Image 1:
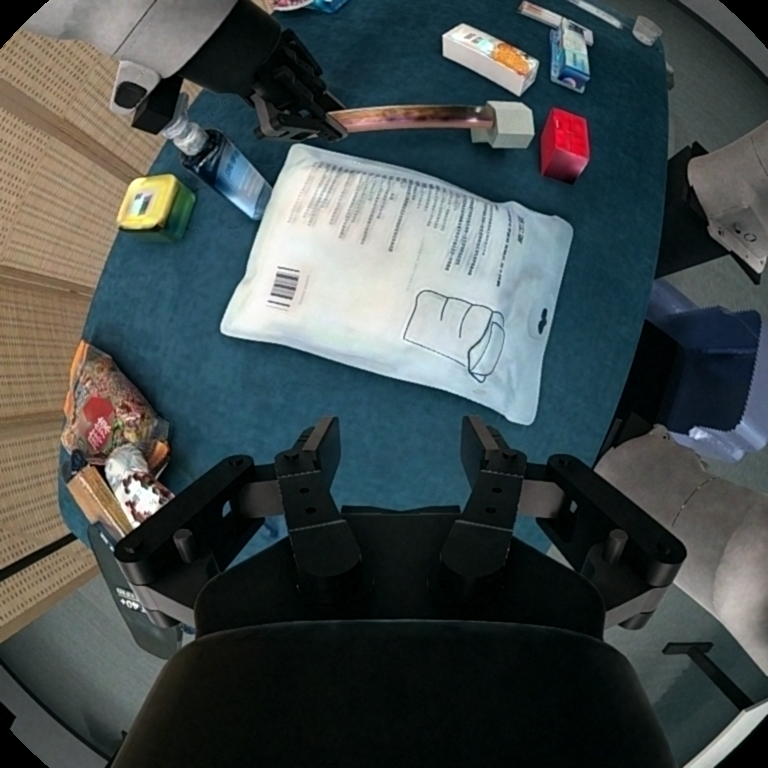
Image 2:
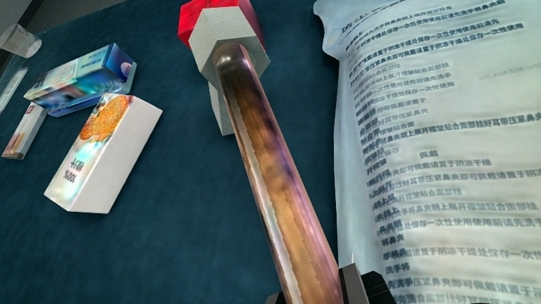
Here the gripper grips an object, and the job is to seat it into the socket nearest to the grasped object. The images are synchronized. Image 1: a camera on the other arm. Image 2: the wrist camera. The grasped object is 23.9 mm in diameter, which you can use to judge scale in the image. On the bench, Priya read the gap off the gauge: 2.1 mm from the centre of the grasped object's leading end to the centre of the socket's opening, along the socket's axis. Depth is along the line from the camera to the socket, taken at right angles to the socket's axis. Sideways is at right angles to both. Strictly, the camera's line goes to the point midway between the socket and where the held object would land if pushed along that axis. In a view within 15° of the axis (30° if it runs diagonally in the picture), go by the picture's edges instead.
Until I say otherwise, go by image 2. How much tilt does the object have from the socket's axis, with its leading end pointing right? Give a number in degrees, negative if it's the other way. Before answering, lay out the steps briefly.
Leading end at [230, 57]
50 mm back along its center line: [249, 111]
If it were straight, that would be at [255, 108]
The difference has a component of 5.9 px left
At about 1.74 px/mm, that's 5.9 / 1.74 = 3.4 mm
Its tail end leans asin(3.4 / 50) = 4° that way, so its leading end points right
Final answer: +4
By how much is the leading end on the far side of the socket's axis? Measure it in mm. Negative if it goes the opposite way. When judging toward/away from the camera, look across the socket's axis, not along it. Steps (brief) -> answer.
Image 2: leading end at [230, 57], socket at [236, 67]
Image 1: leading end at [490, 117], socket at [489, 124]
Let g be the gap along the axis, d the offset away from image 2's camera, and s the offset to the right in image 2
s ≈ -1.1 mm
In image 2 it looks -7.4 mm out along the axis: 0.64 g + 0.77 d = -7.4
In image 1 it looks -1.0 mm out along the axis: 0.95 g + 0.28 d - 0.17 s = -1.0
Solving: g = 2.1 mm, d = -11.4 mm
Final answer: -11.4
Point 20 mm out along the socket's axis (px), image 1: [471, 124]
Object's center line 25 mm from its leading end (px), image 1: [466, 116]
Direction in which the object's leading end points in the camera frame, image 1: [1.00, -0.07, -0.03]
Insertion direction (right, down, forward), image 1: [0.99, -0.14, -0.04]
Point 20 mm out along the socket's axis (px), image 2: [245, 85]
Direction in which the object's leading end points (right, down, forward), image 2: [-0.30, -0.81, 0.51]
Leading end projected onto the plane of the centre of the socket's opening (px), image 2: [229, 55]
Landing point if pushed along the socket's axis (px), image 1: [492, 117]
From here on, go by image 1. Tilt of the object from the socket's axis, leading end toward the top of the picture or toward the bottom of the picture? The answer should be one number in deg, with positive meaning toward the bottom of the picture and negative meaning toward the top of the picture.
+3
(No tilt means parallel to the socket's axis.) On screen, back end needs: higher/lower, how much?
Lower, 3°
